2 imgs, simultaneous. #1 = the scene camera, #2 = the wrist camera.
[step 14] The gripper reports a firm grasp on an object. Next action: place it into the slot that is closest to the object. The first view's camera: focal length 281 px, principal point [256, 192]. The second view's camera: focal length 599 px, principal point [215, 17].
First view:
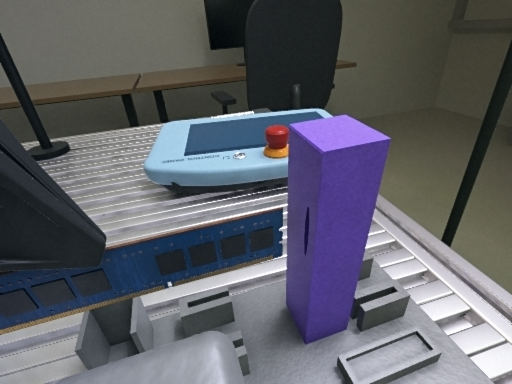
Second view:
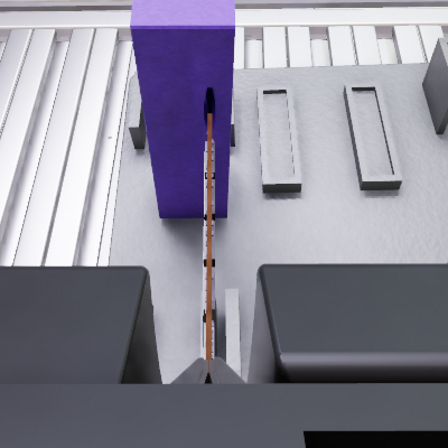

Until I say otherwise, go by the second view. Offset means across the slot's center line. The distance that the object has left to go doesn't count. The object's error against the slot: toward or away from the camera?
Toward

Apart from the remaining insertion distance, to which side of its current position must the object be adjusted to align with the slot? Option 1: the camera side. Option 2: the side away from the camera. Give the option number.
2
